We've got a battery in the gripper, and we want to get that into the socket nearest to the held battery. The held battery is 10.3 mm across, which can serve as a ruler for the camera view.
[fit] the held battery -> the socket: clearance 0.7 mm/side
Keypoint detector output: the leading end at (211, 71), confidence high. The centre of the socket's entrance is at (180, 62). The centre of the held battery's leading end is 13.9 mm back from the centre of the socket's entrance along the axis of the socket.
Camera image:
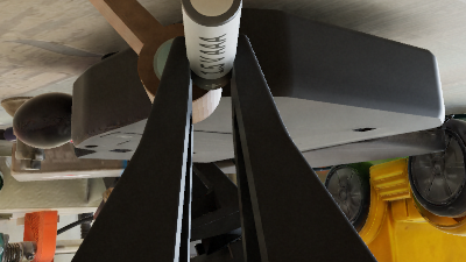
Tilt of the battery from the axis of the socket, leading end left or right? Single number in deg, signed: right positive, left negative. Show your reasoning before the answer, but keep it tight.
Leading end at (211, 71)
30 mm back along its center line: (211, 25)
If it were straight, that would be at (209, 32)
The difference has a component of 1.8 px right
At about 5.35 px/mm, that's 1.8 / 5.35 = 0.3 mm
Its tail end leans asin(0.3 / 30) = 1° that way, so its leading end points left
Answer: -1
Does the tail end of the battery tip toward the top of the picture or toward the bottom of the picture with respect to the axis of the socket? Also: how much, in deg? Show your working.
Leading end at (211, 71)
30 mm back along its center line: (211, 25)
If it were straight, that would be at (209, 32)
The difference has a component of 7.2 px toward the top of the picture
At about 5.08 px/mm, that's 7.2 / 5.08 = 1.4 mm
Its tail end leans asin(1.4 / 30) = 3° that way, so its leading end points toward the bottom of the picture
Answer: Up, 3°
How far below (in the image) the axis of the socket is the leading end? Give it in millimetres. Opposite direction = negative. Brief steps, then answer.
Leading end at (211, 71), socket at (180, 62)
Gap along the axis ≈ 13.9 mm
Pushed straight in, it lands at (211, 84)
Its miss has a component of 21.3 px toward the bottom of the picture
Scale that way ≈ 3.87 px/mm
Offset = 21.3 / 3.87 = 5.5 mm
Answer: 5.5
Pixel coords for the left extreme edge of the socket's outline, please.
(156, 62)
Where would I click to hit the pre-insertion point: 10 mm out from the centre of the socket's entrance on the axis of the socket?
(177, 51)
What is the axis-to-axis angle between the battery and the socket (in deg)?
3°
